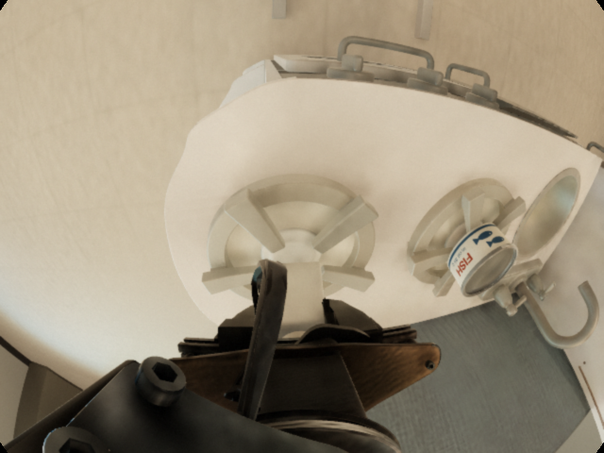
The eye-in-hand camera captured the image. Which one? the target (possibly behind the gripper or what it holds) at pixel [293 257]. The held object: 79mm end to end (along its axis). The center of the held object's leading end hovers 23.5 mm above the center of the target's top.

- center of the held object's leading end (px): (294, 285)
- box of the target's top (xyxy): [270, 240, 315, 272]
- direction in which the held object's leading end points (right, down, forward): [-0.07, -0.31, 0.95]
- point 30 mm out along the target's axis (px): (298, 288)
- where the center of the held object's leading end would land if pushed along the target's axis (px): (291, 261)
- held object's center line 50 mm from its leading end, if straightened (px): (304, 350)

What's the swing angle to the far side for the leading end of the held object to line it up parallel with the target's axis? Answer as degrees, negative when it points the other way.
-22

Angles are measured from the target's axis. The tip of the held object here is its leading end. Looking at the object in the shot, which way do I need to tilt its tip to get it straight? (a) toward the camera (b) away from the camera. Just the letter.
a

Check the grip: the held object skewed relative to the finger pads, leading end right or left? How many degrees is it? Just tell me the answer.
left, 1°

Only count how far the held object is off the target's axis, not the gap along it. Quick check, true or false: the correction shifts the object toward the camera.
True

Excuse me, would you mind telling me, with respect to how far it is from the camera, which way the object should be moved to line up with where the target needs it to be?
Nearer the camera
